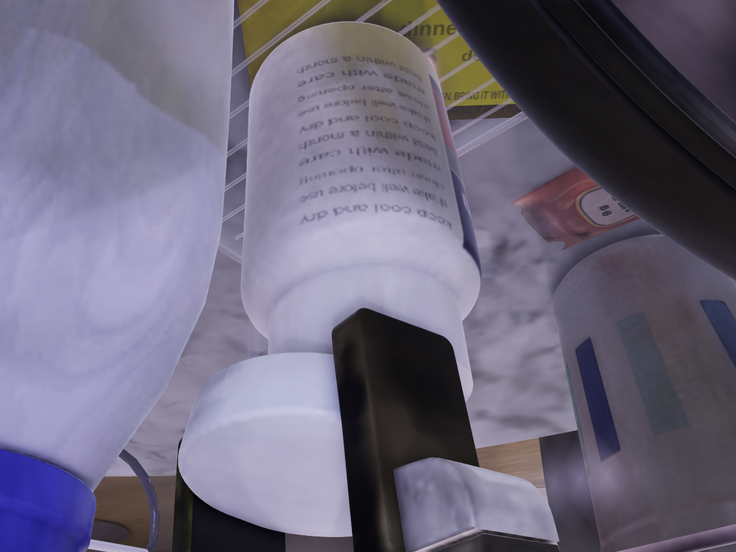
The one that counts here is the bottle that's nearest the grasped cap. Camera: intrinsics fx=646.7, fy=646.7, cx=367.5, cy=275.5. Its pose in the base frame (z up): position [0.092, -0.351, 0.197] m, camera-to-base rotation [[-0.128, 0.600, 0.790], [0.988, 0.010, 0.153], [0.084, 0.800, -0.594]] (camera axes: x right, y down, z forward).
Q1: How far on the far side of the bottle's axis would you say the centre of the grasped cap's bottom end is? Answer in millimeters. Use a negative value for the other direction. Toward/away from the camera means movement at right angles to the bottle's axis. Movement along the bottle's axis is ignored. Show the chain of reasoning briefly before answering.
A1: Leading end at [319, 427], bottle at [370, 398]
Gap along the axis ≈ 6.6 mm
Pushed straight on, it lands at [317, 395]
Its miss has a component of 7.7 px towards the camera
Scale that way ≈ 2.29 px/mm
Offset = 7.7 / 2.29 = 3.4 mm
Answer: -3.4

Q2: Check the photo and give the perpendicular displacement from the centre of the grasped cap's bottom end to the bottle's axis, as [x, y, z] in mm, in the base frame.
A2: [2.0, 10.6, 0.0]

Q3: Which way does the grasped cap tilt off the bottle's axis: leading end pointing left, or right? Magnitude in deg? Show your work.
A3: Leading end at [319, 427]
10 mm back along its center line: [312, 477]
If it were straight, that would be at [321, 479]
The difference has a component of 7.9 px left
At about 5.67 px/mm, that's 7.9 / 5.67 = 1.4 mm
Its rear end leans asin(1.4 / 10) = 8° that way, so its leading end points right
Answer: 8° right

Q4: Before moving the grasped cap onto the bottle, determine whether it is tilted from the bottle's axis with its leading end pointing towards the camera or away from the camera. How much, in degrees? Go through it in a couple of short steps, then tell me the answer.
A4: Leading end at [319, 427]
10 mm back along its center line: [312, 477]
If it were straight, that would be at [321, 479]
The difference has a component of 2.5 px towards the camera
At about 1.98 px/mm, that's 2.5 / 1.98 = 1.3 mm
Its rear end leans asin(1.3 / 10) = 7° that way, so its leading end points away from the camera
Answer: 7° away

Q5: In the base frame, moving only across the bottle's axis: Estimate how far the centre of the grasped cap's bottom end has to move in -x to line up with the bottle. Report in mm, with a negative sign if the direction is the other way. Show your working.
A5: Move right ≈ 10.3 mm, along [-0.13, 0.99, 0.00]
Move away from the camera ≈ 3.4 mm, along [0.99, 0.13, 0.00]
x: 10.3 × -0.13 + 3.4 × 0.99 = 2.0 mm
Answer: -2.0

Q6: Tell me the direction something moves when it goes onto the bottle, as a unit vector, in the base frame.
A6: [0.00, 0.00, -1.00]

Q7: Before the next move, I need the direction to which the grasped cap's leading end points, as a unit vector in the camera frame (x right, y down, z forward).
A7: [0.06, -0.72, 0.69]

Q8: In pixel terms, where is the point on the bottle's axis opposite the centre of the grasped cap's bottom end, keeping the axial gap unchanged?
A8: [373, 430]
